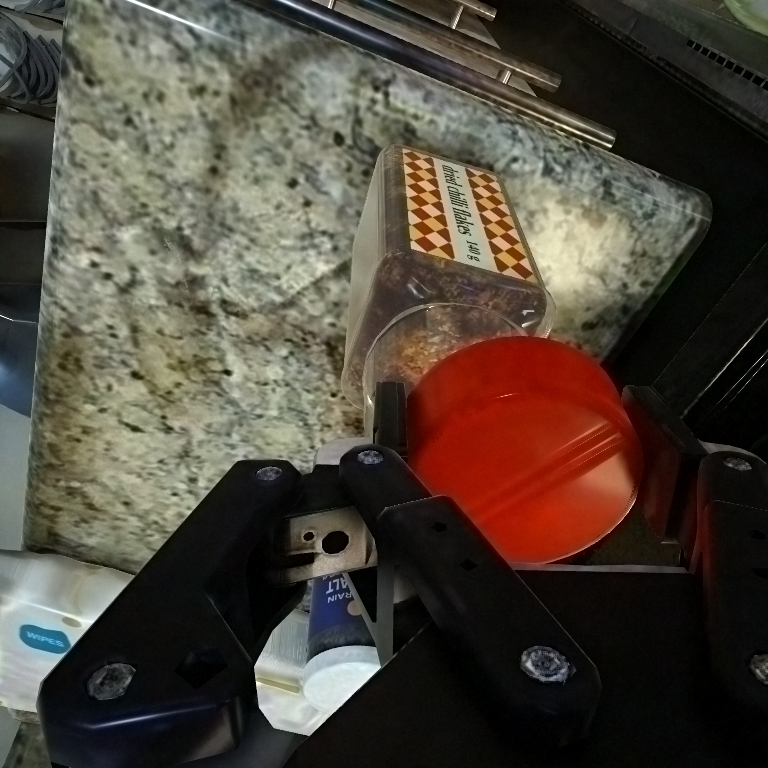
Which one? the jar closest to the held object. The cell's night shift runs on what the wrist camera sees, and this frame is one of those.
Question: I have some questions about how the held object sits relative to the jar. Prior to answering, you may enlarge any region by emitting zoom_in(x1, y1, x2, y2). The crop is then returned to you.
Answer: zoom_in(270, 170, 700, 600)
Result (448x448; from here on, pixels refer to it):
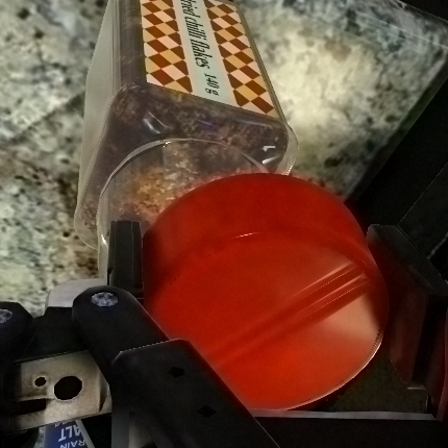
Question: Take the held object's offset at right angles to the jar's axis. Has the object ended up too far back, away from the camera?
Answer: No
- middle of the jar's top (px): (192, 264)
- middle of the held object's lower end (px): (248, 273)
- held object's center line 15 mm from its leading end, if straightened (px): (258, 316)
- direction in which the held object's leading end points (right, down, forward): [0.01, -0.54, 0.84]
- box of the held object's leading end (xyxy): [133, 172, 364, 356]
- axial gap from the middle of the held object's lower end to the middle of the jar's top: 11.3 mm
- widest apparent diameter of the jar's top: 191 px
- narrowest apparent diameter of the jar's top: 142 px
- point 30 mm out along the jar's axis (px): (205, 349)
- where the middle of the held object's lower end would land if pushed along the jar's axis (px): (241, 244)
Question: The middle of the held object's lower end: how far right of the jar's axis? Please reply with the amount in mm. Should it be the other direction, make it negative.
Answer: +13.5
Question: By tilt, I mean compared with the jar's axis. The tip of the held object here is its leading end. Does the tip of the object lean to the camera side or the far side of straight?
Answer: It leans to the far side, by 5°.
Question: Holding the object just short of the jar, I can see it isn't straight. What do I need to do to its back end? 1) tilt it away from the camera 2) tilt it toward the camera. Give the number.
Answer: 1
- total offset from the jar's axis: 14.0 mm
